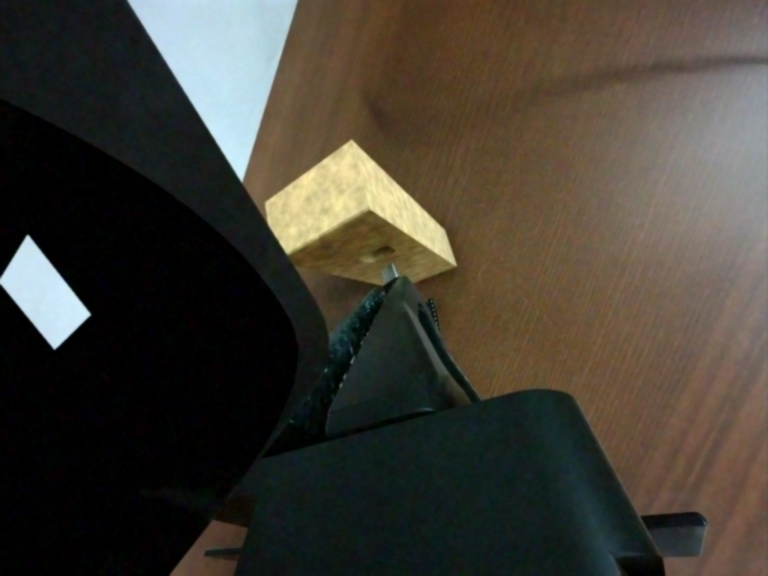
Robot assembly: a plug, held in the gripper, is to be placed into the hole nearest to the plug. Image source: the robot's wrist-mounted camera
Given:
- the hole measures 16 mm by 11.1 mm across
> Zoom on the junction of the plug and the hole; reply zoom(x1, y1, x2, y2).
zoom(330, 200, 430, 300)
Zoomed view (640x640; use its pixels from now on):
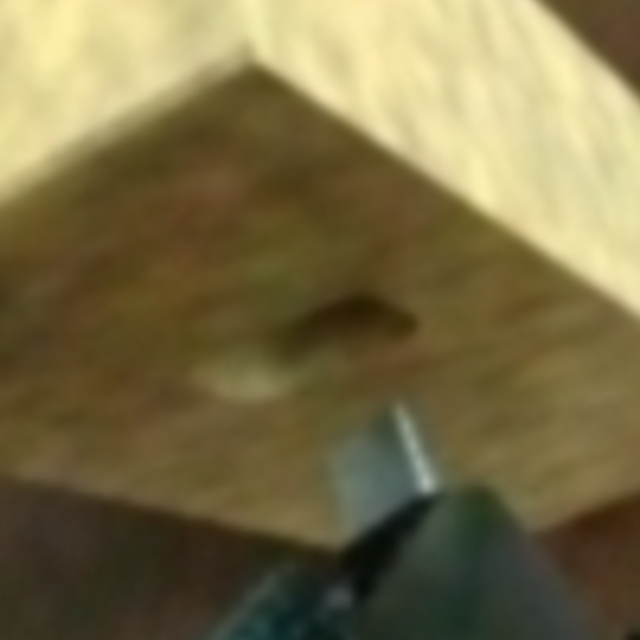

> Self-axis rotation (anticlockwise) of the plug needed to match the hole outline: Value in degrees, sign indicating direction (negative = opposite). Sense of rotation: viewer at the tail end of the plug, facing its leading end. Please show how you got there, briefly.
Across its leading end, its midline runs from (329, 457) to (406, 401)
Matched to the hole, that would run from (321, 455) to (414, 403)
So it's rolled about 15° anticlockwise
So: -15

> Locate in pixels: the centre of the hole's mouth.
(304, 351)

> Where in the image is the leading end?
(367, 429)

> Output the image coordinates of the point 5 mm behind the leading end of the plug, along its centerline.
(390, 492)

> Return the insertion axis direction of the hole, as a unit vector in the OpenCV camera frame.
[-0.24, -0.94, 0.25]

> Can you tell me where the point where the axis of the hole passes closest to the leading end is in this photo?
(328, 442)

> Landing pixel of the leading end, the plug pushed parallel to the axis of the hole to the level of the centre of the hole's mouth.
(342, 338)

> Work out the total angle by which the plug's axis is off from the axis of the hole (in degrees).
6

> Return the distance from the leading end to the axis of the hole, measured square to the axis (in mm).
3.0
